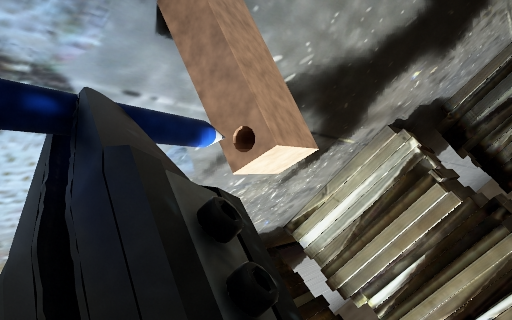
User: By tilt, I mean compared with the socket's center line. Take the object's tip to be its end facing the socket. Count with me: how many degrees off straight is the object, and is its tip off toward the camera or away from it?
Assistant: 10 degrees, away from the camera.
